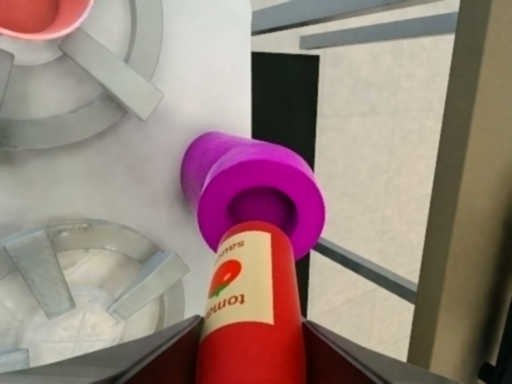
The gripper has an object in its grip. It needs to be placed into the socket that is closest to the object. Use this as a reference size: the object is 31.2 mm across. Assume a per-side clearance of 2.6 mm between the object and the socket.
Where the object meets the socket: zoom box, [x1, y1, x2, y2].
[130, 74, 440, 384]
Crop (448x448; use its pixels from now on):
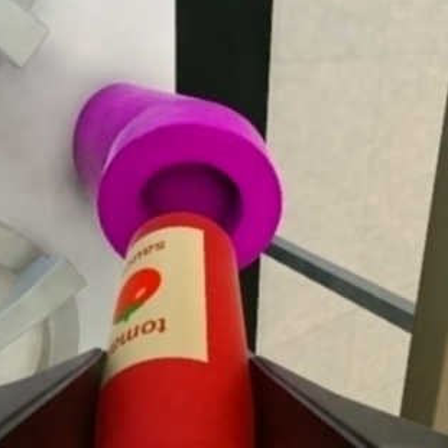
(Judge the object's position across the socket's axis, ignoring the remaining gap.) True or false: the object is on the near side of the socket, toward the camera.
True
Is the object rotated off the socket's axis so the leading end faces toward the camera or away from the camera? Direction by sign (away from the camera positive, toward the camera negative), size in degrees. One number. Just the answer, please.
1
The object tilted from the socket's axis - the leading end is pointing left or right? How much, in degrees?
1° right
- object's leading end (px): [181, 257]
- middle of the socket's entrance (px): [189, 209]
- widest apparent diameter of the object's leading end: 107 px
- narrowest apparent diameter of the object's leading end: 89 px
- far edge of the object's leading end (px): [181, 299]
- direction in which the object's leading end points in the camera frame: [0.02, -0.43, 0.90]
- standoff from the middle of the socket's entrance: 30.0 mm
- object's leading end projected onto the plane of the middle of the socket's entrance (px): [181, 205]
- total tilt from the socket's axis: 1°
